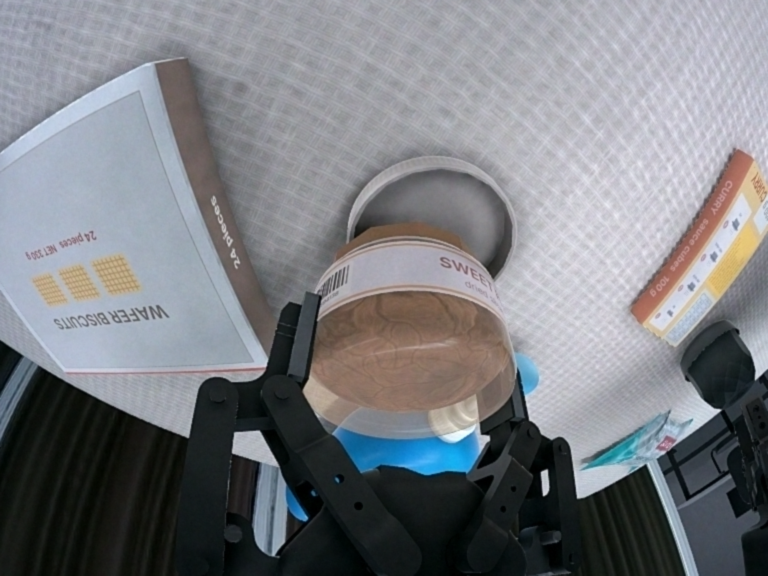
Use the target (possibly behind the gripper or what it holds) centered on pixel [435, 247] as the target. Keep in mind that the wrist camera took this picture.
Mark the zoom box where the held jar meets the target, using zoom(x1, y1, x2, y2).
zoom(220, 10, 660, 450)
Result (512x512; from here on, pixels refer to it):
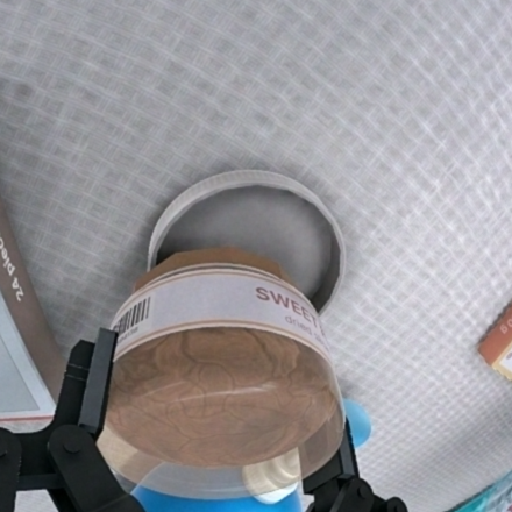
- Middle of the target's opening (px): (250, 276)
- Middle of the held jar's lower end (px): (215, 322)
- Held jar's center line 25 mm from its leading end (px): (217, 368)
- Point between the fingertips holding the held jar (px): (219, 367)
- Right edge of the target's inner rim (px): (340, 257)
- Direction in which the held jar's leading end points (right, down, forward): [0.01, -0.69, 0.72]
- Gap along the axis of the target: 5.6 mm
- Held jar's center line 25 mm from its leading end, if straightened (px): (221, 364)
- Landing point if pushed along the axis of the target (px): (213, 314)
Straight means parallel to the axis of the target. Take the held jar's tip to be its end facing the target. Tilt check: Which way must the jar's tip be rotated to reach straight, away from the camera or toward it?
The tip must be rotated 5° away from the camera.
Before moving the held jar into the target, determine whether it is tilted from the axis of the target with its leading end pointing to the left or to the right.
Right
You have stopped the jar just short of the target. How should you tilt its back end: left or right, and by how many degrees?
Right, 4°
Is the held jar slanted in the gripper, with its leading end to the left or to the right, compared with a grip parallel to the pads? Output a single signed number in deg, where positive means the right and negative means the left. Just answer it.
0
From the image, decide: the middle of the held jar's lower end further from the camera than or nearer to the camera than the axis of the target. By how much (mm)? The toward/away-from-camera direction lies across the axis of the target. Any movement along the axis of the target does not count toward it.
15.2 mm further
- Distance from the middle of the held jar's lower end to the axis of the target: 23.8 mm
